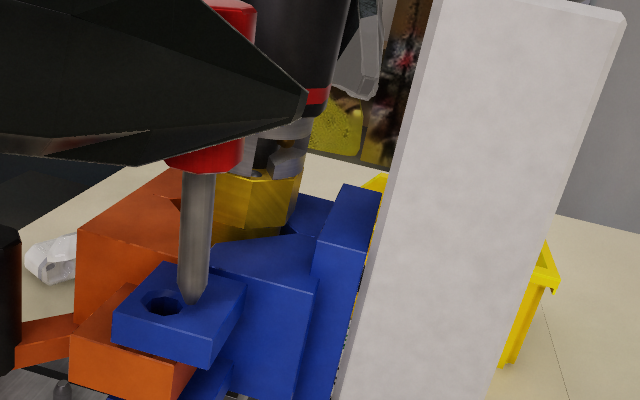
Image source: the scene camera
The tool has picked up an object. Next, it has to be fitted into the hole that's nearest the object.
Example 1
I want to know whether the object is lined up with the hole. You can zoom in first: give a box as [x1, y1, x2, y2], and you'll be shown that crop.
[110, 160, 300, 350]
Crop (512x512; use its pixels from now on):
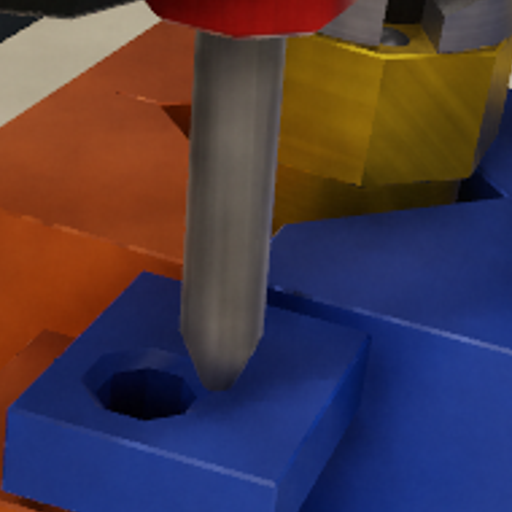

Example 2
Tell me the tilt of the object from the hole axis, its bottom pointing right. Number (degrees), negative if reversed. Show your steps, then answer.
Bottom at (218, 384)
30 mm back along its center line: (240, 40)
If it were straight, that would be at (263, 39)
The difference has a component of 22.0 px left
At about 13.99 px/mm, that's 22.0 / 13.99 = 1.6 mm
Its top leans asin(1.6 / 30) = 3° that way, so its bottom points right
Answer: 3

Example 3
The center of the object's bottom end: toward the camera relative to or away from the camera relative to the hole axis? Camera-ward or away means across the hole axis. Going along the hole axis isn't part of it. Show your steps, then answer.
Bottom at (218, 384), hole at (148, 382)
Gap along the axis ≈ 1.2 mm
Pushed straight in, it lands at (216, 396)
Its miss has a component of 8.9 px toward the camera
Scale that way ≈ 7.07 px/mm
Offset = 8.9 / 7.07 = 1.3 mm
Answer: Toward

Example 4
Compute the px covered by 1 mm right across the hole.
12.8
